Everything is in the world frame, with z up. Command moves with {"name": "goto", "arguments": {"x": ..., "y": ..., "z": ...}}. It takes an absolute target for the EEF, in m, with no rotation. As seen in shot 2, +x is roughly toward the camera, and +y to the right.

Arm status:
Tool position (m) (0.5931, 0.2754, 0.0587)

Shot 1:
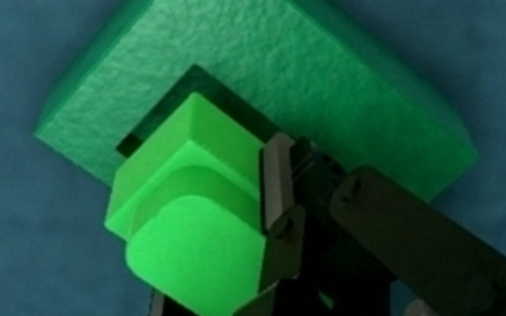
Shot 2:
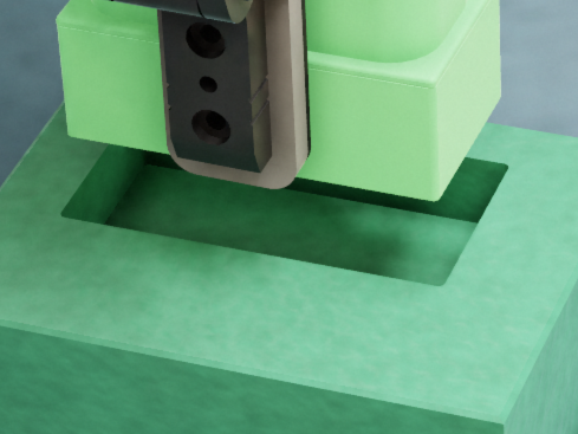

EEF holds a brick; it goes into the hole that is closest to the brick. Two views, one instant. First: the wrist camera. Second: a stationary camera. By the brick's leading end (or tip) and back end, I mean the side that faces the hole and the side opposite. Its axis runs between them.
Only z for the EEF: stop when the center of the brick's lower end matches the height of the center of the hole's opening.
{"name": "goto", "arguments": {"x": 0.5931, "y": 0.2754, "z": 0.0418}}
